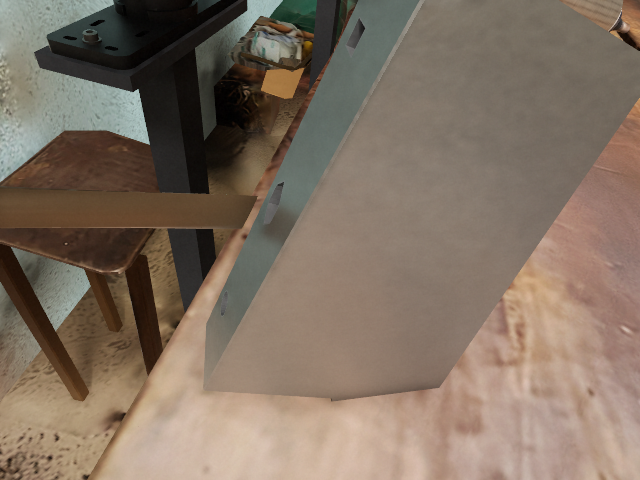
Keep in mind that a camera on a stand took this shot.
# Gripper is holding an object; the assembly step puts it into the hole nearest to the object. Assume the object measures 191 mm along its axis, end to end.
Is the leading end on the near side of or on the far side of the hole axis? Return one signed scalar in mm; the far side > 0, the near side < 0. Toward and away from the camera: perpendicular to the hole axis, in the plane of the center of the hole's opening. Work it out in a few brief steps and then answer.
Leading end at [249, 212], hole at [273, 203]
Gap along the axis ≈ 3.8 mm
Pushed straight in, it lands at [261, 215]
Its miss has a component of 8.6 px to the far side
Scale that way ≈ 0.95 px/mm
Offset = 8.6 / 0.95 = 9.1 mm
Answer: 9.1
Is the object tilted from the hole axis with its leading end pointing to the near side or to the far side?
Far side
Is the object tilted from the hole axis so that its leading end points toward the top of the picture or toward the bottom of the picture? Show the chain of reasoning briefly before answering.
Leading end at [249, 212]
50 mm back along its center line: [50, 208]
If it were straight, that would be at [55, 166]
The difference has a component of 37.6 px toward the bottom of the picture
At about 4.31 px/mm, that's 37.6 / 4.31 = 8.7 mm
Its rear end leans asin(8.7 / 50) = 10° that way, so its leading end points toward the top of the picture
Answer: Up
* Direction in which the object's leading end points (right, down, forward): [0.75, -0.02, 0.66]
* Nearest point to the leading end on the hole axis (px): [260, 199]
